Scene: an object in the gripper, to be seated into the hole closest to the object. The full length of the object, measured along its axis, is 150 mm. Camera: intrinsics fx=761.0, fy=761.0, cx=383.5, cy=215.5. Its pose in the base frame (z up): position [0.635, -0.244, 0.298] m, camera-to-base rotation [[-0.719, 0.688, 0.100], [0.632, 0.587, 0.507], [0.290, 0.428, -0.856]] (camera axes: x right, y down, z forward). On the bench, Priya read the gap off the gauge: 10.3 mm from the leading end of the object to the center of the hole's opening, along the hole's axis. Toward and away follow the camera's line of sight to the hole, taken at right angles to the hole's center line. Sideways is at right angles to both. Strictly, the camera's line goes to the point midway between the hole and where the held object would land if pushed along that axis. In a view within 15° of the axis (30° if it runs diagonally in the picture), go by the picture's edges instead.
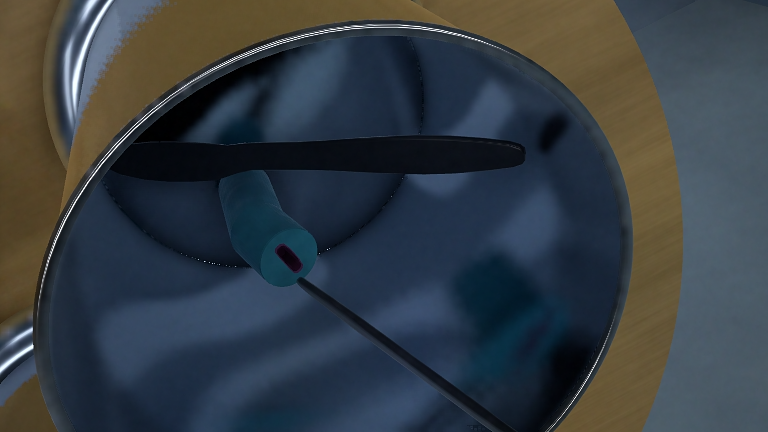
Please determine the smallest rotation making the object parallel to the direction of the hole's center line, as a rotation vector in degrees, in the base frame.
[-1, 4, -1]
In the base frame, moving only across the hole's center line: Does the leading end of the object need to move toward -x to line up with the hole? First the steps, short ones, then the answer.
Move toward the bottom of the picture ≈ -3.0 mm, along [0.97, -0.05, 0.23]
Move further from the camera ≈ -1.8 mm, along [0.10, 0.98, -0.18]
x: -3.0 × 0.97 + -1.8 × 0.1 = -3.1 mm
=> yes
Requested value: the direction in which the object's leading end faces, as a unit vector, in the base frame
[0.29, -0.18, -0.94]
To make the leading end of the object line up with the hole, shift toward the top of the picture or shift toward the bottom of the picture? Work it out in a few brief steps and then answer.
Leading end at (301, 282), hole at (289, 258)
Gap along the axis ≈ 10.3 mm
Pushed straight in, it lands at (286, 268)
Its miss has a component of 9.6 px toward the bottom of the picture
Scale that way ≈ 3.17 px/mm
Offset = 9.6 / 3.17 = 3.0 mm
=> up
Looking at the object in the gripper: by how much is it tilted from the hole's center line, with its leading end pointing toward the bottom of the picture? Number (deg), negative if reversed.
4
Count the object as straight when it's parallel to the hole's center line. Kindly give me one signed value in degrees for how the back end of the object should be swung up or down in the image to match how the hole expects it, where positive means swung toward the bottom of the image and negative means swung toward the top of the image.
+4°
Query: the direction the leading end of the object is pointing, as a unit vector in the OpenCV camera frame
[-0.59, -0.31, 0.74]
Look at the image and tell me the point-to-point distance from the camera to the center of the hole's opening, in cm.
24.4 cm
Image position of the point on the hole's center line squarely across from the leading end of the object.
(305, 272)
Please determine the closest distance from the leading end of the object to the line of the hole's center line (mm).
3.5
